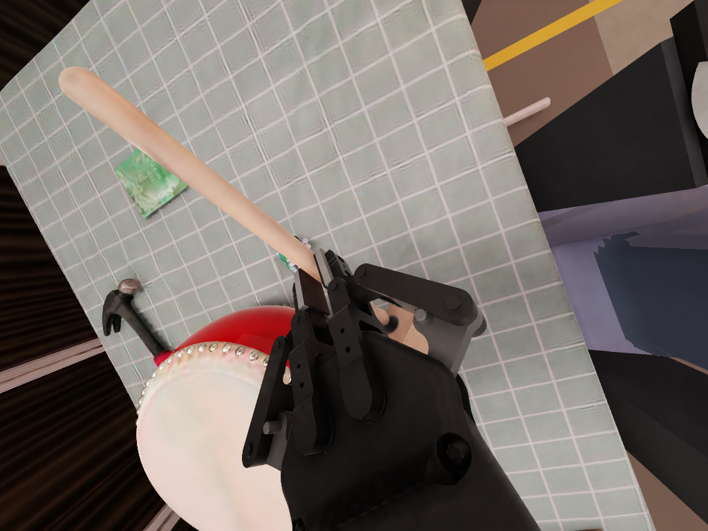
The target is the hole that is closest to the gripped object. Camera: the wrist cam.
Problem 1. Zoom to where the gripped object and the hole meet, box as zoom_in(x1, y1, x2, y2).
zoom_in(340, 260, 440, 360)
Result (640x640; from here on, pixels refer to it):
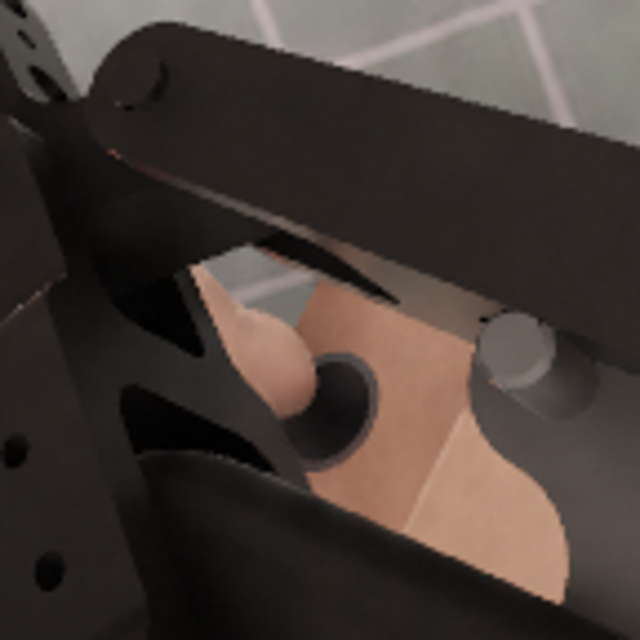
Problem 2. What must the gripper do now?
Shift the gripped object 4.0 mm toward the viewer. Then push it straight in.
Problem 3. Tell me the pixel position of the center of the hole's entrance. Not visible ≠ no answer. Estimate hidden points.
[324, 410]
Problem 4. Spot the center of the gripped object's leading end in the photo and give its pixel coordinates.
[301, 395]
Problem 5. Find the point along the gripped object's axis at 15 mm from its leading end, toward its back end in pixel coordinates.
[241, 349]
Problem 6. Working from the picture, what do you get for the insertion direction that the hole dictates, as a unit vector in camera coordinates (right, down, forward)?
[0.66, 0.57, 0.49]
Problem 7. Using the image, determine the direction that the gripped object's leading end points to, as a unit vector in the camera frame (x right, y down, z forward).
[0.66, 0.58, 0.48]
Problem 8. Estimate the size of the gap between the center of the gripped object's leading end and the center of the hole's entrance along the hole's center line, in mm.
1.6 mm
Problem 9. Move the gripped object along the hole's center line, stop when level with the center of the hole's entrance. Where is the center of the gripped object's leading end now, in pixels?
[307, 400]
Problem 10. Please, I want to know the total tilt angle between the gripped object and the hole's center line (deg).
1 deg
